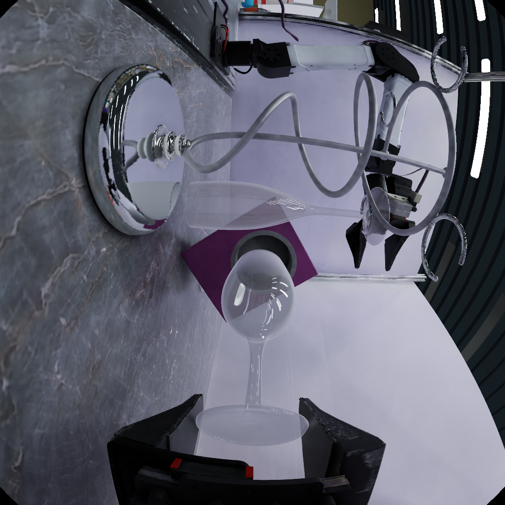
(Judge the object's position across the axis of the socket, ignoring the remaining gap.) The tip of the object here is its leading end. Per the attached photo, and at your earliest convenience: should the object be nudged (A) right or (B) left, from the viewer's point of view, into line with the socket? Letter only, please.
A

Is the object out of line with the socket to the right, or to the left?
left

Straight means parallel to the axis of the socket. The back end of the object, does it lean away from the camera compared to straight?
Yes

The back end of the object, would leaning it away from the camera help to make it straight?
No

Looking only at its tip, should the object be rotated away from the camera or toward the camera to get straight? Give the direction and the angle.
Away from the camera, 14°

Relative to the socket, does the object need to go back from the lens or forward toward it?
Forward toward the lens, 3 mm.
